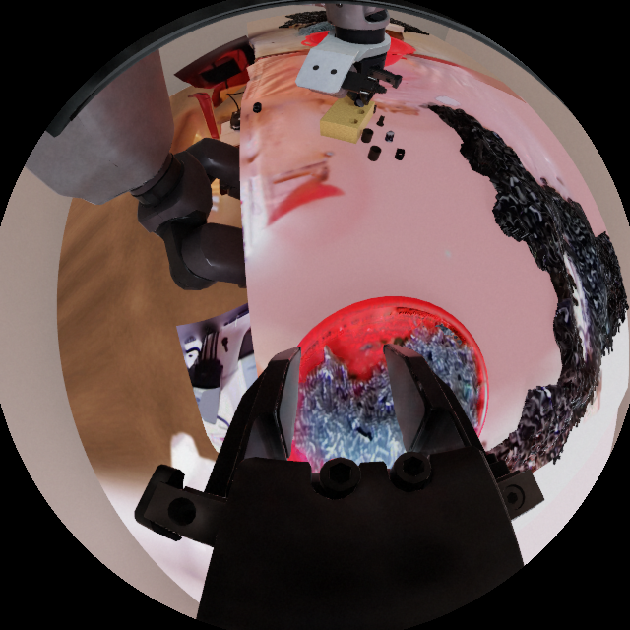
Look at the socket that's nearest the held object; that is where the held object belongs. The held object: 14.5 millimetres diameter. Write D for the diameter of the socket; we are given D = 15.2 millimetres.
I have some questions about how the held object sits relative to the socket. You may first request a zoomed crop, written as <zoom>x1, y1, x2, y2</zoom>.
<zoom>320, 60, 420, 160</zoom>
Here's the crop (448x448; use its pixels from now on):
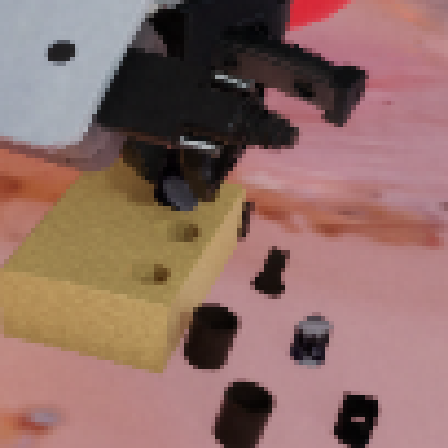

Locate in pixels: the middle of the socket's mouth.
[176, 230]

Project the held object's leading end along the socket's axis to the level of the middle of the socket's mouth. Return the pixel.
[171, 220]

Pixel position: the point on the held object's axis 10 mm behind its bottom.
[180, 182]

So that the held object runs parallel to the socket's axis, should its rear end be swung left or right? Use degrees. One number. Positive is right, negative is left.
-8.4

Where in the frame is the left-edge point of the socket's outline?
[152, 227]

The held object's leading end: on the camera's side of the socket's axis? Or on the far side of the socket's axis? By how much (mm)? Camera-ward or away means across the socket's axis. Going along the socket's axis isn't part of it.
Can't tell exactly from this view: probably between 4.0 mm to the camera's side and 9.0 mm to the far side. A closer look or another angle would help.

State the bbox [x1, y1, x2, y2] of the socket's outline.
[152, 219, 200, 241]

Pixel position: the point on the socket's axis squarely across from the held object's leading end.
[177, 215]

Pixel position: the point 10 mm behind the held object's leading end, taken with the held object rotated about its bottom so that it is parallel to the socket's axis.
[175, 182]

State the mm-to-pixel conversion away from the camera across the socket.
1.4

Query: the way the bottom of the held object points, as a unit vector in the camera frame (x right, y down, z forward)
[-0.11, 0.19, 0.98]

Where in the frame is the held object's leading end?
[173, 206]

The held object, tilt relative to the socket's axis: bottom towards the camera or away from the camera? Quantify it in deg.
Hard to tell from this view: somewhere between 16.0 deg towards and 14.0 deg away. A closer look or another angle would help.

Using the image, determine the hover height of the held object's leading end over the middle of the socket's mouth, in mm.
6.4 mm

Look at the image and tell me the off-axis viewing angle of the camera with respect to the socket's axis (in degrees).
58.4 deg
